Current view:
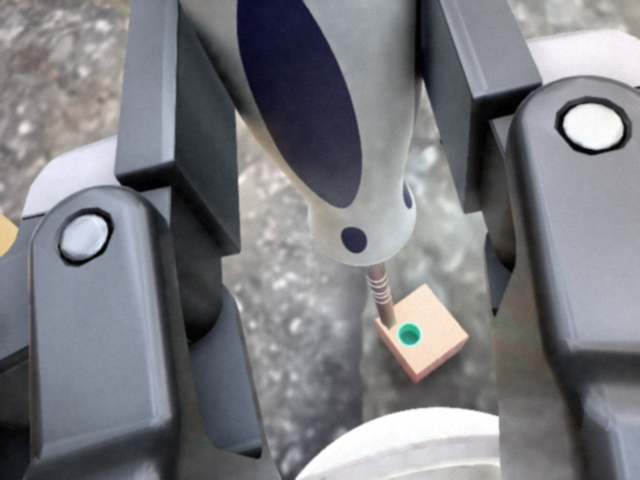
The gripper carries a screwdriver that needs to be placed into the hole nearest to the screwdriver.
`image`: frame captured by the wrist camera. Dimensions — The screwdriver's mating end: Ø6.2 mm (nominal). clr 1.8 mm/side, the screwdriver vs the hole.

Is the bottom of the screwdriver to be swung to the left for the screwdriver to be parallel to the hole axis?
Yes
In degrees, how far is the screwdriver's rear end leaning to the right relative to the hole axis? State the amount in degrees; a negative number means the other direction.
-2
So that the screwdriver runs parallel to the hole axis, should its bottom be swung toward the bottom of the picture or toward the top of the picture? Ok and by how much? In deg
4° up
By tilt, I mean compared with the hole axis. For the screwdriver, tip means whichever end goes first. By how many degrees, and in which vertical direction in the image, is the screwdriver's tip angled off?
4° down
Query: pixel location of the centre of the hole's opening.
(409, 334)
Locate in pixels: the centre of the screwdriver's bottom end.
(390, 327)
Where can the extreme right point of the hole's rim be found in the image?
(420, 334)
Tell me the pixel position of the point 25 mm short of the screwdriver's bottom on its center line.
(386, 310)
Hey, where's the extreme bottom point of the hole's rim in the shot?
(410, 345)
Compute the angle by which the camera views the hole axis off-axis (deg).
10
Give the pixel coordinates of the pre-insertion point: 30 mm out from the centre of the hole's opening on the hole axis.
(410, 321)
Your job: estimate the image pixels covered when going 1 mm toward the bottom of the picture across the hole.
2.2
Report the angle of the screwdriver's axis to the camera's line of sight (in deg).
15
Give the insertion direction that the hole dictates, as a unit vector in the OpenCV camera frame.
[0.15, 0.34, 0.93]
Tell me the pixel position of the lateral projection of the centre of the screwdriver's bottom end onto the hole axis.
(409, 326)
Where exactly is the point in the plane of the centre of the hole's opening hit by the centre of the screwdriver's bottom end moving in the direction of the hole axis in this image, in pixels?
(391, 335)
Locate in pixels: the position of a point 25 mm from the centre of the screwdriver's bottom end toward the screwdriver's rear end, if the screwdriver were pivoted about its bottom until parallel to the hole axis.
(388, 315)
